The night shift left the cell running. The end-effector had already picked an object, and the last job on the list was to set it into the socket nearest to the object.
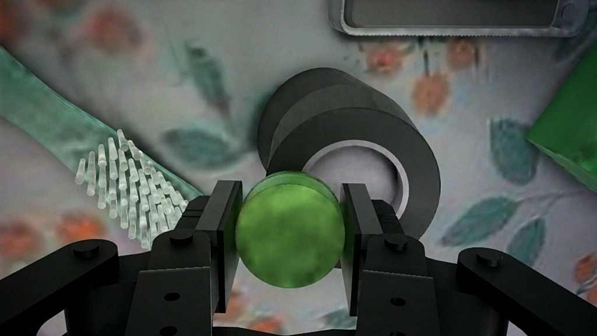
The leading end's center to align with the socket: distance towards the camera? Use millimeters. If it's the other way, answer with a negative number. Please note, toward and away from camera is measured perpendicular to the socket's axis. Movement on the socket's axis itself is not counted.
0.5

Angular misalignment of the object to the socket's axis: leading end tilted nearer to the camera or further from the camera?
further

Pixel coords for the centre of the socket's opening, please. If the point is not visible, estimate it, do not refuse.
(352, 193)

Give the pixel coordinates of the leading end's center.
(291, 220)

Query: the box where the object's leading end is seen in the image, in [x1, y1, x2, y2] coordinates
[240, 170, 341, 268]

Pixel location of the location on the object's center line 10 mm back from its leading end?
(290, 230)

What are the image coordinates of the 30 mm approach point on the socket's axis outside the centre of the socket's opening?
(362, 237)

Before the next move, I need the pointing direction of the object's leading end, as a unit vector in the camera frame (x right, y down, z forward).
[0.01, -0.18, 0.98]

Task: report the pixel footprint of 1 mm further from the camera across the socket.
2.8

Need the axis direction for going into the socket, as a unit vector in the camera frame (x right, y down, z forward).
[0.01, -0.35, 0.94]

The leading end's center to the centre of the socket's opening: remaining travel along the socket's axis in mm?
14.9 mm

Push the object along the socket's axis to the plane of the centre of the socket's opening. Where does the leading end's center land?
(292, 200)

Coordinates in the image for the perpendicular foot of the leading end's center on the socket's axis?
(356, 213)

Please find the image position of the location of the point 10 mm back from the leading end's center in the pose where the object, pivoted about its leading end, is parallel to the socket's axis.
(290, 236)
